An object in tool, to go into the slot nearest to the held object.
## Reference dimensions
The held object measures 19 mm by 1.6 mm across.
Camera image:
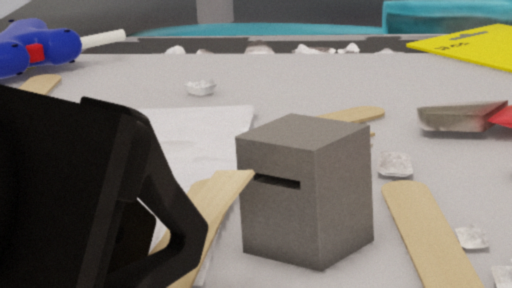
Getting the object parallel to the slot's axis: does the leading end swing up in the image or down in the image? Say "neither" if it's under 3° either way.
Down
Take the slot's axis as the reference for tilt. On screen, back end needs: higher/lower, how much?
Higher, 24°
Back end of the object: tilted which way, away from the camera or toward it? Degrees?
Away from the camera, 16°
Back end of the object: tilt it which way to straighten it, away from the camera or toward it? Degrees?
Toward the camera, 16°
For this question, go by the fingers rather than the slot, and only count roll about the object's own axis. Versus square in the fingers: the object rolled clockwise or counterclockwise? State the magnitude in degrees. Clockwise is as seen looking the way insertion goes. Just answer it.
Counterclockwise, 20°
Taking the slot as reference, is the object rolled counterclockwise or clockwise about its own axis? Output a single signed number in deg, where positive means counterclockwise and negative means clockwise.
14
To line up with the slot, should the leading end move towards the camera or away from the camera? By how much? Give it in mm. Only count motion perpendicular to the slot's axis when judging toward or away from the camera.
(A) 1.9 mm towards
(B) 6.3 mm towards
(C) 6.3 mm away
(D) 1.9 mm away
C
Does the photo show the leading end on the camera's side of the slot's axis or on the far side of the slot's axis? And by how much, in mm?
Camera's side, 6.3 mm
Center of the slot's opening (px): (276, 181)
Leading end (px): (235, 171)
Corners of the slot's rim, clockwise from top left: (253, 172), (300, 181), (300, 190), (253, 181)
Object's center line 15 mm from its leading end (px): (210, 203)
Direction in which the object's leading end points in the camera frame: [0.55, -0.68, 0.48]
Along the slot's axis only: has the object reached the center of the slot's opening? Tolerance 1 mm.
No
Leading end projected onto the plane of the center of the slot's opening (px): (278, 152)
